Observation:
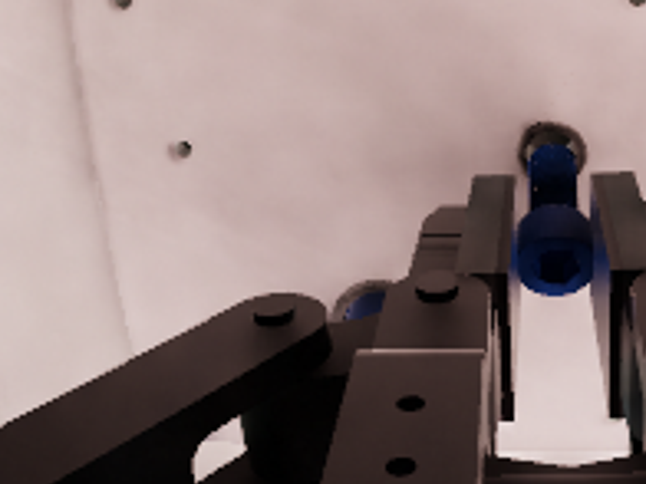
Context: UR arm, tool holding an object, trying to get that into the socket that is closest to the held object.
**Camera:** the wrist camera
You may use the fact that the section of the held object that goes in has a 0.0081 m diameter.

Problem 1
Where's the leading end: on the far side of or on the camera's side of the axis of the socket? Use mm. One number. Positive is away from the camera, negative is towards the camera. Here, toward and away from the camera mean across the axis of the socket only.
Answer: -0.3
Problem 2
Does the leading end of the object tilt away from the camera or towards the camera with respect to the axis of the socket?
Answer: towards
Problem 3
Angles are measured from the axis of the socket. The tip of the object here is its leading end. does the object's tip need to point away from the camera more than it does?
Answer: yes
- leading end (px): (552, 160)
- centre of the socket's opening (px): (551, 153)
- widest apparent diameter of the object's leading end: 47 px
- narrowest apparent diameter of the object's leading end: 38 px
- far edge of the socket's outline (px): (552, 176)
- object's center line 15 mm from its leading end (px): (553, 214)
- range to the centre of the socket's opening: 17.9 cm
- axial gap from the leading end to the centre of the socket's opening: 3.5 mm
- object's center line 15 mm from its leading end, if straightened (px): (554, 200)
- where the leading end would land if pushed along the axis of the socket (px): (551, 152)
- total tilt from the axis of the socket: 10 degrees
